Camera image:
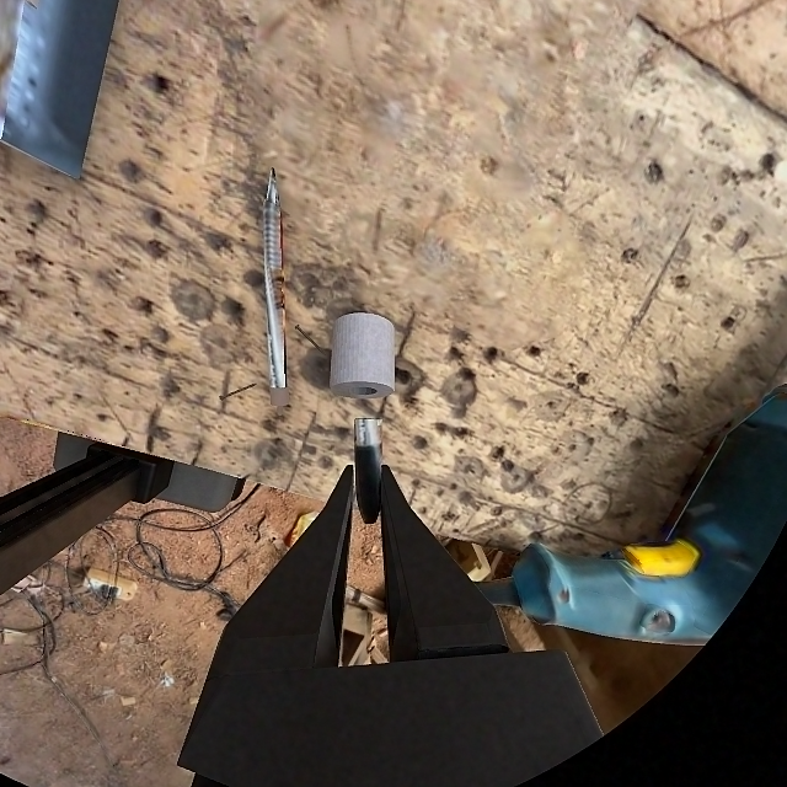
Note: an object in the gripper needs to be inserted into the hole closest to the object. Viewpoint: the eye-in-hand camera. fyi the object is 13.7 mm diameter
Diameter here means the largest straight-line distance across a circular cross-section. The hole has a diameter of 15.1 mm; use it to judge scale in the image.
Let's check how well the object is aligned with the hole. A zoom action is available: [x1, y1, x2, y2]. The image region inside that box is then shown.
[250, 330, 460, 540]
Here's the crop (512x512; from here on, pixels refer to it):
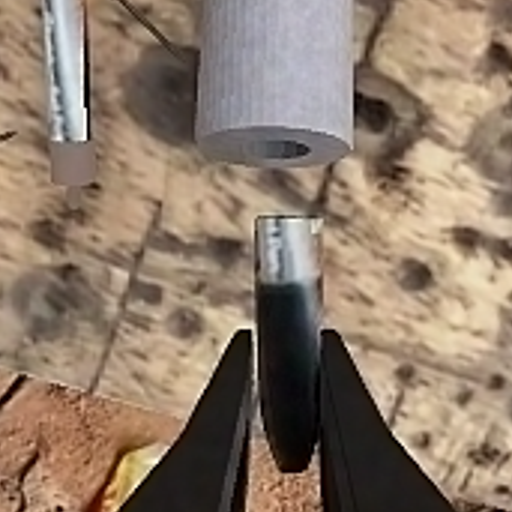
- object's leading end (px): (289, 216)
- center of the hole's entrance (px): (274, 149)
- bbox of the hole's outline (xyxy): [238, 139, 310, 159]
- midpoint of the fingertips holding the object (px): (286, 350)
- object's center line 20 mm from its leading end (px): (289, 318)
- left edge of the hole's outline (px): (237, 148)
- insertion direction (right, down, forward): [0.00, -0.96, 0.26]
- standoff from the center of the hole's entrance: 15 mm
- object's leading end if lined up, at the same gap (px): (272, 219)
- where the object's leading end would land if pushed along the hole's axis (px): (291, 145)
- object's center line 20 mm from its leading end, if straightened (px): (287, 320)
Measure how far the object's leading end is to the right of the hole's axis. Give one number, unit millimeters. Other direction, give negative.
3
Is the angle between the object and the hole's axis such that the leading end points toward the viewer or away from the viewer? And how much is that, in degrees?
12° toward
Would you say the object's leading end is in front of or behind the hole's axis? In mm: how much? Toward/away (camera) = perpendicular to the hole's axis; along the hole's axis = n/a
Unclear from this view: somewhere between 7 mm in front and 3 mm behind. A closer look or another angle would help.
